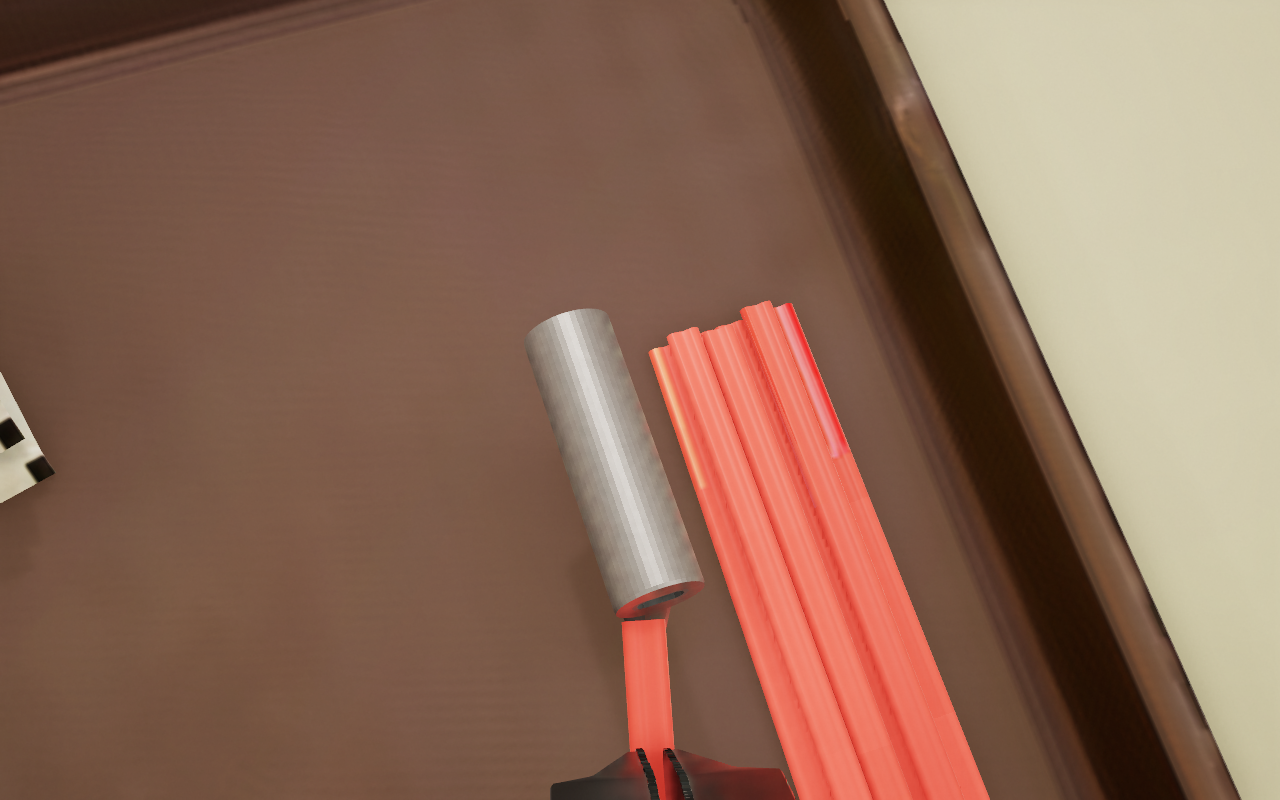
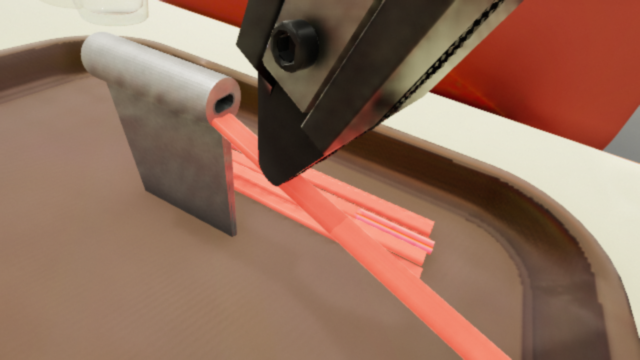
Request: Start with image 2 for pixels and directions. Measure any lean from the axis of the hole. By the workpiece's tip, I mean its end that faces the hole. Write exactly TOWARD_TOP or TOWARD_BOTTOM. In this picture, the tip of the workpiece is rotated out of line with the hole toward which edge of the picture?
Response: TOWARD_TOP
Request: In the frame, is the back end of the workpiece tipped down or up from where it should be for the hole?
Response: down
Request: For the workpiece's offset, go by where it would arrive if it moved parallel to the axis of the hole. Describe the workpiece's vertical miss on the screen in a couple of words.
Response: Too far down
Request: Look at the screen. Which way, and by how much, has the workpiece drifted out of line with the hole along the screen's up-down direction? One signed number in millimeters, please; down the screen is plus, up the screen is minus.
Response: +4 mm
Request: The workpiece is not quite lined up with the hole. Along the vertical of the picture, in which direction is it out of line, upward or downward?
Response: Downward
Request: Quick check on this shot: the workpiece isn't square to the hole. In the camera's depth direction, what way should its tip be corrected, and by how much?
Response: Toward the camera, 6°
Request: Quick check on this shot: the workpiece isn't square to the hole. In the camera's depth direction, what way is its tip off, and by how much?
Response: Away from the camera, 6°
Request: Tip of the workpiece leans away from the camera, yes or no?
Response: Yes
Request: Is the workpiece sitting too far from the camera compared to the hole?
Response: No
